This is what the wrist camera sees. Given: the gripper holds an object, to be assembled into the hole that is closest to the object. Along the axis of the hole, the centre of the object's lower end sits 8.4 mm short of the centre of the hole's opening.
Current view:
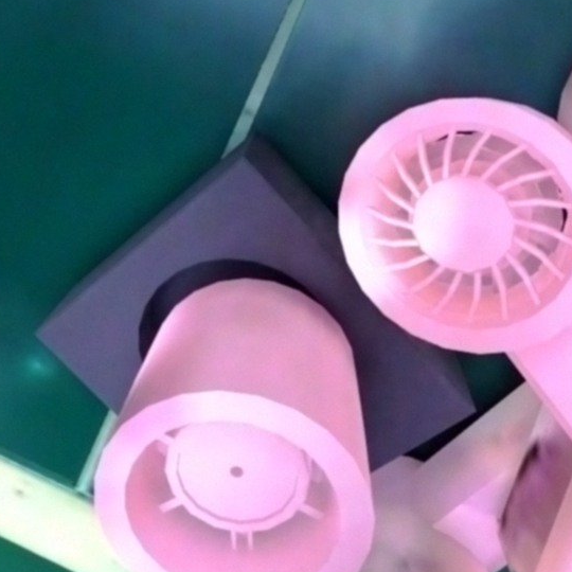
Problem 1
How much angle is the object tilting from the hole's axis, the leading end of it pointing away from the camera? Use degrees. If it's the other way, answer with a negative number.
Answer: 1
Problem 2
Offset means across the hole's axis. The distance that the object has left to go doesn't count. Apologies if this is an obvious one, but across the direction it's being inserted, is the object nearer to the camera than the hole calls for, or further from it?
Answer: nearer
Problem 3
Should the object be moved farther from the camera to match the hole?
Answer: Yes
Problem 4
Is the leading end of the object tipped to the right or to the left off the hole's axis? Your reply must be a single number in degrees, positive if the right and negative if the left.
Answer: -1
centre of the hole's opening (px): (236, 351)
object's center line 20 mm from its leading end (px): (244, 419)
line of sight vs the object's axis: 37°
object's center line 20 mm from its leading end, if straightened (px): (242, 419)
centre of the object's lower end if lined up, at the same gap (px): (232, 368)
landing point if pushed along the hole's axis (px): (255, 353)
